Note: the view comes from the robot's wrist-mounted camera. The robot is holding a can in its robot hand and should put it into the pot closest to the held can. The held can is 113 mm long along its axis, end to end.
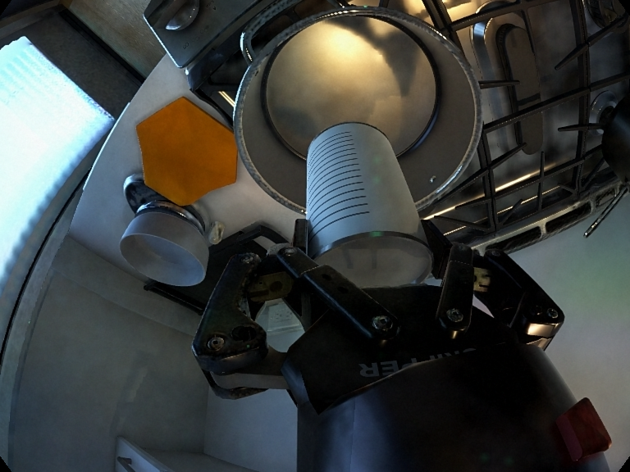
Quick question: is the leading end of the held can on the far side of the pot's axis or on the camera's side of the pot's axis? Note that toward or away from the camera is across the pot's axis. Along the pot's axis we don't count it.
Far side
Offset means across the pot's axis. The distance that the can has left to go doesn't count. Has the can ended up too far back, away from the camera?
Yes
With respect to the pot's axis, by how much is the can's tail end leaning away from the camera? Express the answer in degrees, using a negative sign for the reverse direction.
-1
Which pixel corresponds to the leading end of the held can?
(350, 159)
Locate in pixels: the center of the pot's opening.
(364, 140)
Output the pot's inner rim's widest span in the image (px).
240 px
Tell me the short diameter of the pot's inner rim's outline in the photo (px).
206 px
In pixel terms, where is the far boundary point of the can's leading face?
(357, 190)
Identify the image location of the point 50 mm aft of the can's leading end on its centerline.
(357, 199)
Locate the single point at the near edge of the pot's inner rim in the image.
(335, 16)
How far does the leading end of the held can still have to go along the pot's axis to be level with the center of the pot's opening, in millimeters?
8.8 mm
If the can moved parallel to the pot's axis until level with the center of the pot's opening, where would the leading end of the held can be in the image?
(349, 153)
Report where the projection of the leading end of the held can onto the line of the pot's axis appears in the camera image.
(366, 145)
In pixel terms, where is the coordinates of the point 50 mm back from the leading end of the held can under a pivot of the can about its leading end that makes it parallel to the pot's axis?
(356, 200)
